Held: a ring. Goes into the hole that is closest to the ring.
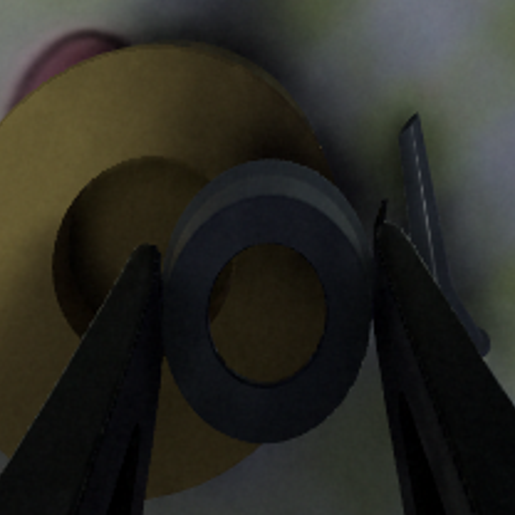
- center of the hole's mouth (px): x=145, y=255
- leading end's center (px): x=268, y=274
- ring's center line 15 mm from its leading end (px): x=267, y=311
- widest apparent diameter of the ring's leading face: 247 px
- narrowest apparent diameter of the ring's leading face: 209 px
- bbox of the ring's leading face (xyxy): [162, 159, 371, 405]
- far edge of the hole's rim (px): x=117, y=359
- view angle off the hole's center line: 23°
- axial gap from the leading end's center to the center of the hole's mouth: 20.6 mm
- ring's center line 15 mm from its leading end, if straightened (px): x=269, y=324
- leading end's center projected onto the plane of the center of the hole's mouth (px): x=267, y=228

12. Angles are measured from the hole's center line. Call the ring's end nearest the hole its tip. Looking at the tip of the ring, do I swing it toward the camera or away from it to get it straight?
Toward

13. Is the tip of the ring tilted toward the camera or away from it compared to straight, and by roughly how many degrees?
Away from the camera, 5°

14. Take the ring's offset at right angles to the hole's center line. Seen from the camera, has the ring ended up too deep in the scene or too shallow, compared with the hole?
Too shallow

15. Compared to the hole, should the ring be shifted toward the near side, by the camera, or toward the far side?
Toward the far side, 10.2 mm.
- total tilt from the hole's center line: 6°
